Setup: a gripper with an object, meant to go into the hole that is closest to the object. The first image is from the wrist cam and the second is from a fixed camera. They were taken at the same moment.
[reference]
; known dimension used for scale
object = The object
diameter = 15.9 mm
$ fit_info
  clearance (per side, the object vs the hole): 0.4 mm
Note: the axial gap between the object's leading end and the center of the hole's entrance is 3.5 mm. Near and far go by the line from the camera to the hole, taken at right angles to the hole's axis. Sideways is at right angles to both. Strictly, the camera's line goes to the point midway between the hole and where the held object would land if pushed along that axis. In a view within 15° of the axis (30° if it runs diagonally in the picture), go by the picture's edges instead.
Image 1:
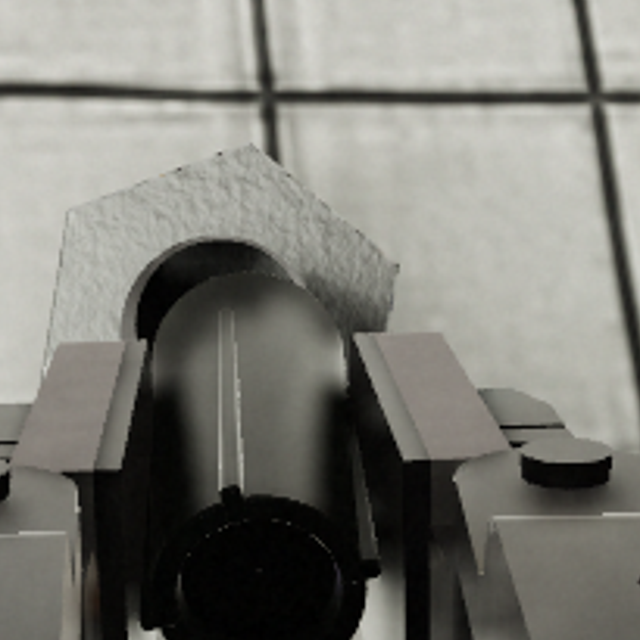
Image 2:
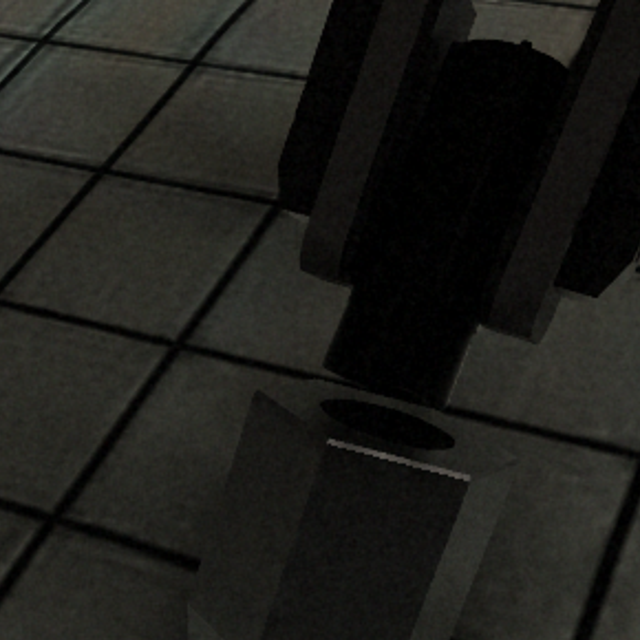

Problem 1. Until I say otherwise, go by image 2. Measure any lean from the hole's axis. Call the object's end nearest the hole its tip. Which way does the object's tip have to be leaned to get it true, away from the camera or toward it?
Away

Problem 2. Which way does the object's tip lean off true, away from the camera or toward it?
Toward

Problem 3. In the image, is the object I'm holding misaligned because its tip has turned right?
No

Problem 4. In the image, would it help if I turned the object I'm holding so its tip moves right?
Yes

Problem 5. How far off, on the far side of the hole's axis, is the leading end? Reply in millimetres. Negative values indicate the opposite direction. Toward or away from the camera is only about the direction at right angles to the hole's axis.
3

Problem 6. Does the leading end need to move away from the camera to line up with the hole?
No
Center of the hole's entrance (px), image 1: (218, 333)
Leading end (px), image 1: (247, 361)
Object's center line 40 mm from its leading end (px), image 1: (258, 584)
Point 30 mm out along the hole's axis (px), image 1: (214, 347)
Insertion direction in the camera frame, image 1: [-0.04, -0.07, 1.00]
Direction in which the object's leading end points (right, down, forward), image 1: [-0.05, -0.37, 0.93]
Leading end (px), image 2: (382, 386)
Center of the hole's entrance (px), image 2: (387, 423)
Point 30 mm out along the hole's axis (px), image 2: (474, 179)
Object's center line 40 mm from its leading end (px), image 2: (509, 74)
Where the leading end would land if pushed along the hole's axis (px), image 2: (372, 413)
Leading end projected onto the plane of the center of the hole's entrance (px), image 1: (247, 359)
